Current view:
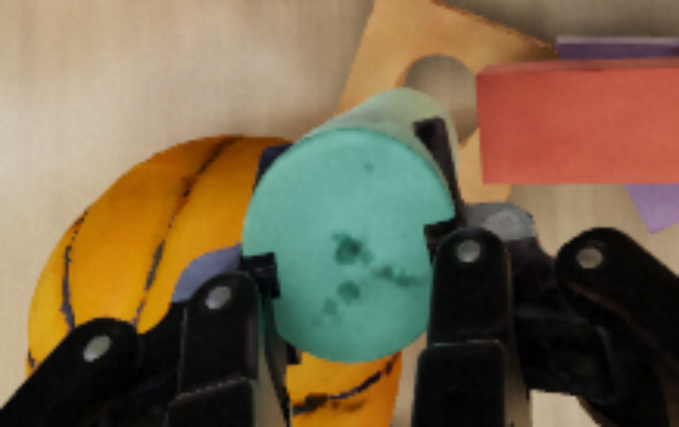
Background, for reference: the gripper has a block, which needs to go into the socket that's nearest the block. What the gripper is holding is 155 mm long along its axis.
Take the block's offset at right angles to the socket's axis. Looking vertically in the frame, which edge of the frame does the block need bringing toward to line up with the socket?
The top edge
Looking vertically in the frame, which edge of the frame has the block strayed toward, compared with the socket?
The bottom edge
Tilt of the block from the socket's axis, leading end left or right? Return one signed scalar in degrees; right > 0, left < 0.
-7.3
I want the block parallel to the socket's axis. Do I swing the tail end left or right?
Left
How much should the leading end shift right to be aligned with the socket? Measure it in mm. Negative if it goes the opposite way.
3
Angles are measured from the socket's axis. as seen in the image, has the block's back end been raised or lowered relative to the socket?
it's been raised.
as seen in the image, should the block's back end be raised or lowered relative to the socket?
it should be lowered.
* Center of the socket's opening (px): [438, 104]
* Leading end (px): [402, 145]
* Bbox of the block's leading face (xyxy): [348, 88, 457, 204]
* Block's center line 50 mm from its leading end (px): [391, 163]
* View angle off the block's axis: 6.7 degrees
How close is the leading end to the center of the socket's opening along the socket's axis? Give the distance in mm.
Hard to tell from nearly end-on: probably 39 to 78 mm. A side view would settle it.
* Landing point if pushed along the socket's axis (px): [431, 117]
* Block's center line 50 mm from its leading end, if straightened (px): [369, 178]
